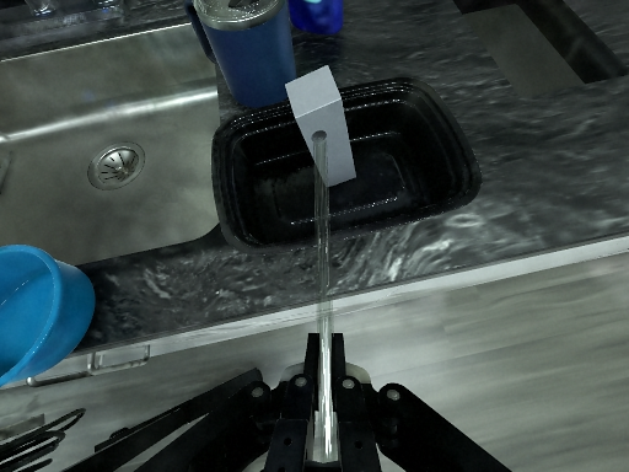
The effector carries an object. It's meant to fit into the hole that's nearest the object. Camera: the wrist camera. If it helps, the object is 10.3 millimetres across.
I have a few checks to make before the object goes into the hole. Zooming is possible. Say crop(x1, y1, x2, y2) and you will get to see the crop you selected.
crop(260, 90, 390, 220)
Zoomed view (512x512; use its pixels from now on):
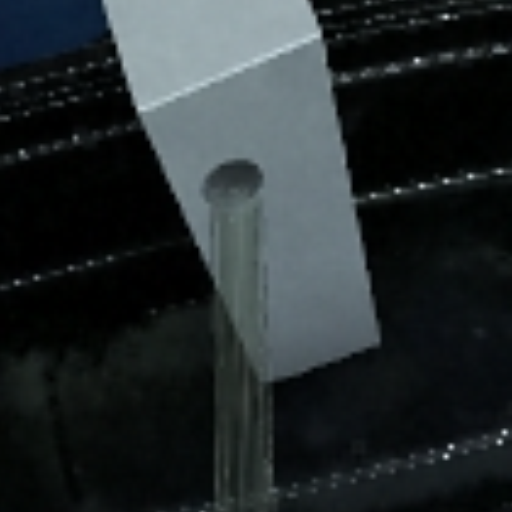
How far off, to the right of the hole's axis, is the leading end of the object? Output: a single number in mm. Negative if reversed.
0
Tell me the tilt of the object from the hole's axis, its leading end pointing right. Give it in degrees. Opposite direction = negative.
14.2
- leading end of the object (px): [237, 202]
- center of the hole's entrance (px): [232, 184]
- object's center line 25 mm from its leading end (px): [240, 312]
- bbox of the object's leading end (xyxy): [210, 184, 263, 218]
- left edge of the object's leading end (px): [211, 206]
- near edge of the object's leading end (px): [231, 185]
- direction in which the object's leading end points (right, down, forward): [-0.02, -0.96, 0.29]
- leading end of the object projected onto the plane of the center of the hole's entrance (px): [232, 187]
